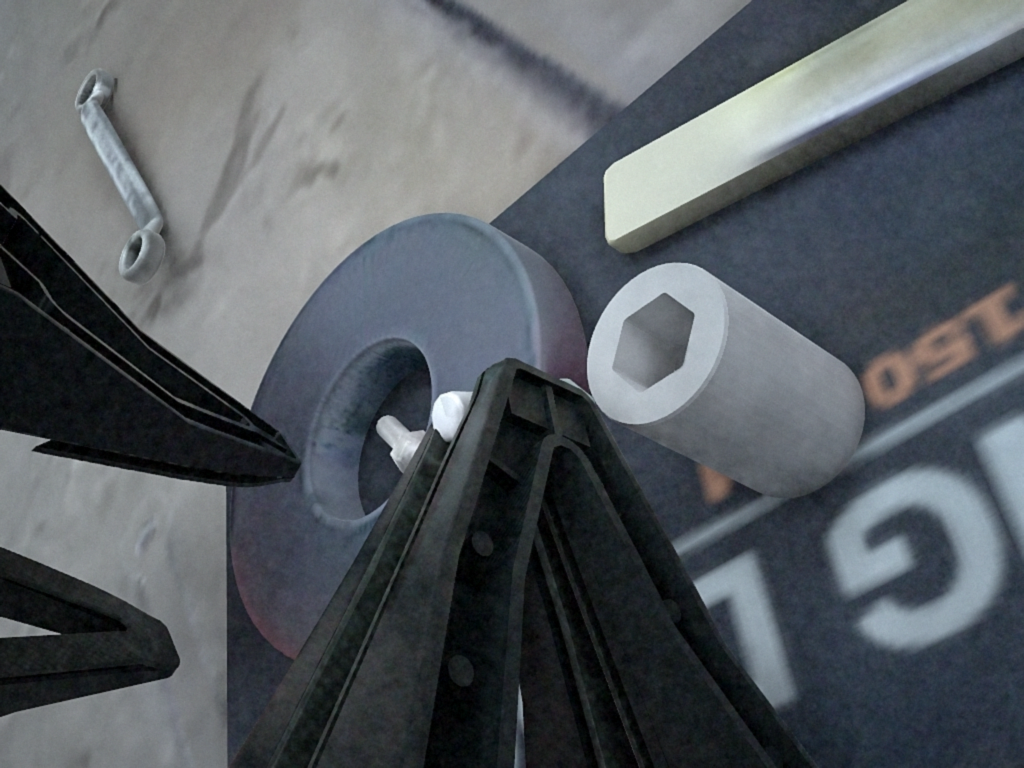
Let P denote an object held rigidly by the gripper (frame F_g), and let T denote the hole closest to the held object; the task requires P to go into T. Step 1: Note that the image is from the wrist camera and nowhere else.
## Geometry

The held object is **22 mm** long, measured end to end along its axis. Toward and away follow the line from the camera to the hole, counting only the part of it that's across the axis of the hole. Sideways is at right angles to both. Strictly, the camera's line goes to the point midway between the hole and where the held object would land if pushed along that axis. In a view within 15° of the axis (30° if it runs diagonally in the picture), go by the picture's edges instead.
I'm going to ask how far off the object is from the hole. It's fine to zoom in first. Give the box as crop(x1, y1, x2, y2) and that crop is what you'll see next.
crop(440, 260, 910, 730)
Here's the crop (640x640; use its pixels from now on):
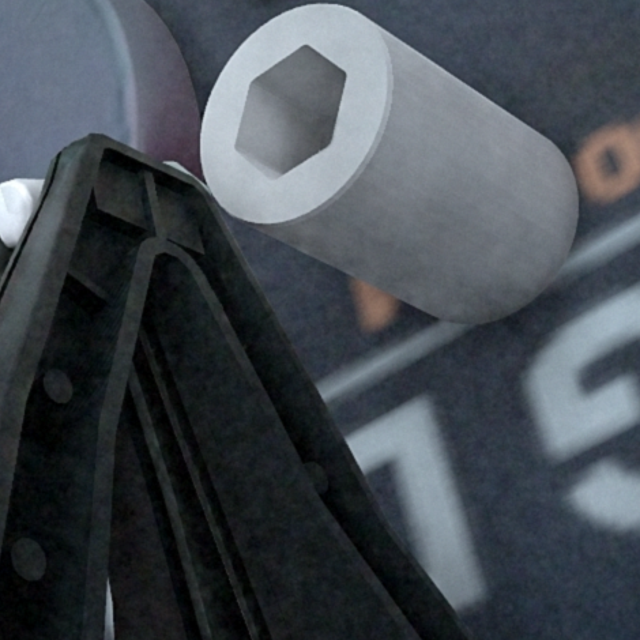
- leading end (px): (182, 214)
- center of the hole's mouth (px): (289, 111)
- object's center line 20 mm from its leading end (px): (21, 215)
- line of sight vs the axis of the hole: 45 degrees
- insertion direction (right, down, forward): [0.69, 0.33, 0.64]
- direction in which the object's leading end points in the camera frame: [0.73, 0.01, 0.68]
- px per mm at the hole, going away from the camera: 7.0
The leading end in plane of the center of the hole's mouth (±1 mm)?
no
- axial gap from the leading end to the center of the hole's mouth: 10.7 mm
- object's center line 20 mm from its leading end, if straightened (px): (30, 141)
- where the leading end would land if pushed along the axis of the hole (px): (253, 247)
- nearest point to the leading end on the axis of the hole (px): (220, 72)
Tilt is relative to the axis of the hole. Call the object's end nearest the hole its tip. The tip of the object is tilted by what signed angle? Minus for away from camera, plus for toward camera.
-7°
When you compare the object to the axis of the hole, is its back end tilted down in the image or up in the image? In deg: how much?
down, 17 degrees
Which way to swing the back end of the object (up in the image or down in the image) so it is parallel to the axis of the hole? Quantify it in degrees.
up, 17 degrees
